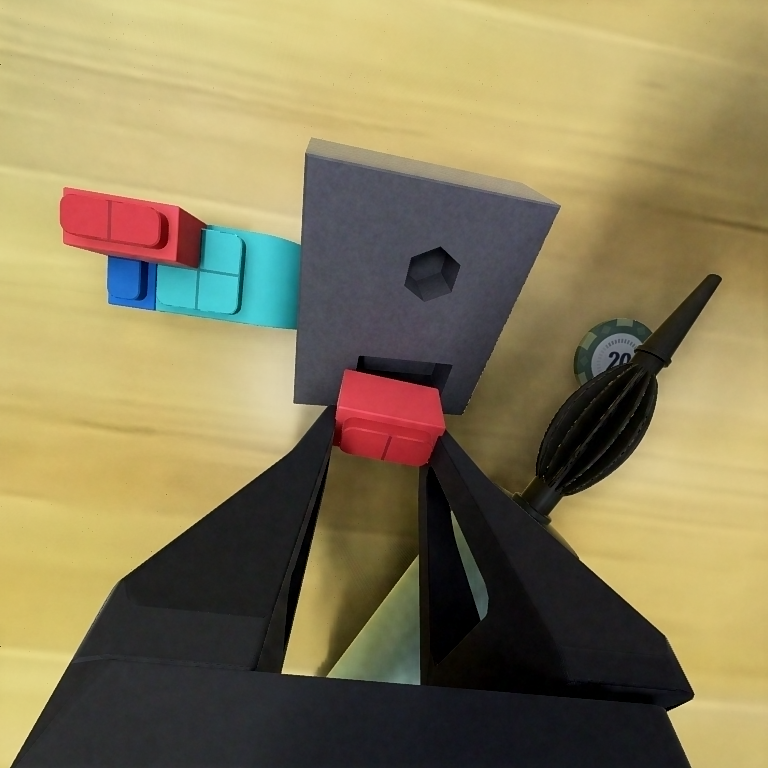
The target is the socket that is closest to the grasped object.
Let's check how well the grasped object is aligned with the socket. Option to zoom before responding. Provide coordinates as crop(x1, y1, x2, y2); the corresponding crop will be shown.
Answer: crop(260, 290, 500, 530)
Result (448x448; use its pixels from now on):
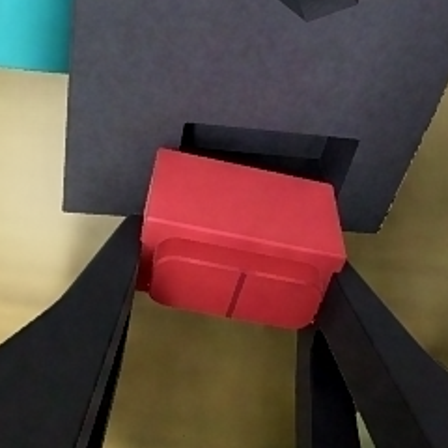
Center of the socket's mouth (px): (264,166)
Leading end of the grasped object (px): (236,200)
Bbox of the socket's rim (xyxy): [171, 121, 360, 205]
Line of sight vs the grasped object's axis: 37°
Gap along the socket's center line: 5.8 mm
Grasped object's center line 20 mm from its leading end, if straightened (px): (250,286)
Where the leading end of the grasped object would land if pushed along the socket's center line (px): (233,179)

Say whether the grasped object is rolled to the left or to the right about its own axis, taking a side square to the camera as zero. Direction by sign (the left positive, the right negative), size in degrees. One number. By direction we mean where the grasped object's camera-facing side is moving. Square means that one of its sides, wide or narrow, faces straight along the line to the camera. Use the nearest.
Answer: -14

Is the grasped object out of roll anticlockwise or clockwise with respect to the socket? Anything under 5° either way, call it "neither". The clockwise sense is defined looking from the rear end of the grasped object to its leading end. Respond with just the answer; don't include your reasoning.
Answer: neither

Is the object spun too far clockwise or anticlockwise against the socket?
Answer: clockwise

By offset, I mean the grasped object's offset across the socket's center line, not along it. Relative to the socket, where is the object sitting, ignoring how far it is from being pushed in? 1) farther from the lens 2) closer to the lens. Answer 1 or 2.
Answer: 1

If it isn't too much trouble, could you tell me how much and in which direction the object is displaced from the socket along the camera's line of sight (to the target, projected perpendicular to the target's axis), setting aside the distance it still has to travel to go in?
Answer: 1.8 mm away from the camera

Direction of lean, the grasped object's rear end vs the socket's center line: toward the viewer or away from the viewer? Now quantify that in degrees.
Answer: Toward, 7°

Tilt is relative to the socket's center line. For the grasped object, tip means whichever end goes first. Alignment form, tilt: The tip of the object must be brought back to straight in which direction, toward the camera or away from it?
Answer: The tip must be brought back 7° toward the camera.

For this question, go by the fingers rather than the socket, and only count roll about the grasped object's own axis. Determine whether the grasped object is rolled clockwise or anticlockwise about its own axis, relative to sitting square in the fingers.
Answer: Clockwise
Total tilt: 9°
